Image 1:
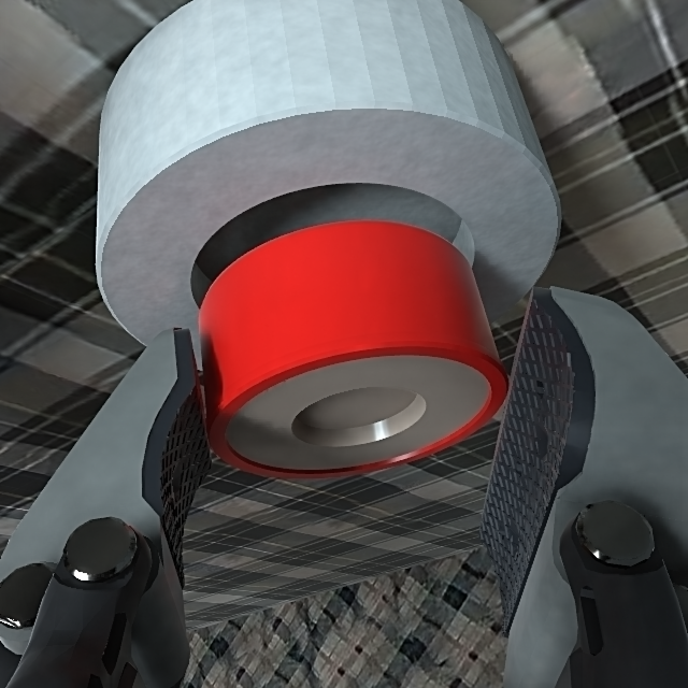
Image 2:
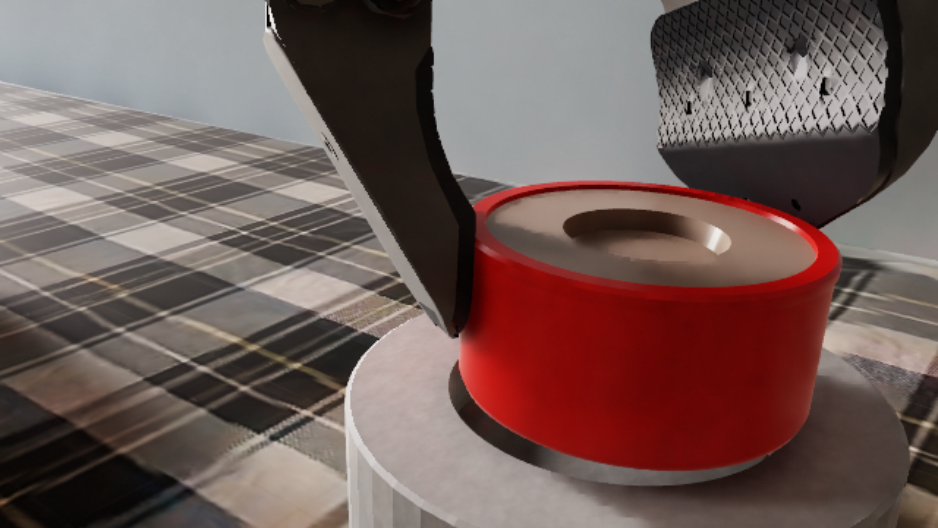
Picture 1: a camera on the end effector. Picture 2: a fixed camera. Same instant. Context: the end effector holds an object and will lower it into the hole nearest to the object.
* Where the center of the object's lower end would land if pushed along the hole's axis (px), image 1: [334, 291]
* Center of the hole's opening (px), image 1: [334, 279]
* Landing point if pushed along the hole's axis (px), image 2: [626, 398]
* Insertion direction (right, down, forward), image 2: [-0.02, 0.93, 0.36]
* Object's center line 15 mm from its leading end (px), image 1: [350, 374]
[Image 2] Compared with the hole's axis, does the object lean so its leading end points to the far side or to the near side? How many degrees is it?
1 degree to the near side
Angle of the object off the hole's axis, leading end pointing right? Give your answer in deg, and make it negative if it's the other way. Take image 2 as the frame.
-1
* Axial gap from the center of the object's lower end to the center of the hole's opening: 3.2 mm
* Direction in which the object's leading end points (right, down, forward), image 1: [-0.17, -0.86, 0.49]
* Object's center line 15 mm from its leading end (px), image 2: [639, 289]
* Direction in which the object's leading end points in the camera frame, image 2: [-0.04, 0.94, 0.34]
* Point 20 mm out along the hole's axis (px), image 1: [349, 374]
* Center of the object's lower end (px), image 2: [628, 380]
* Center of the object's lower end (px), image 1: [337, 305]
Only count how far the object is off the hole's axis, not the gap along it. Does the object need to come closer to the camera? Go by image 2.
No.
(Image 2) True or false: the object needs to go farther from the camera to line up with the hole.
True
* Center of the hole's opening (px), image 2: [615, 386]
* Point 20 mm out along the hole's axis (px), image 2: [625, 268]
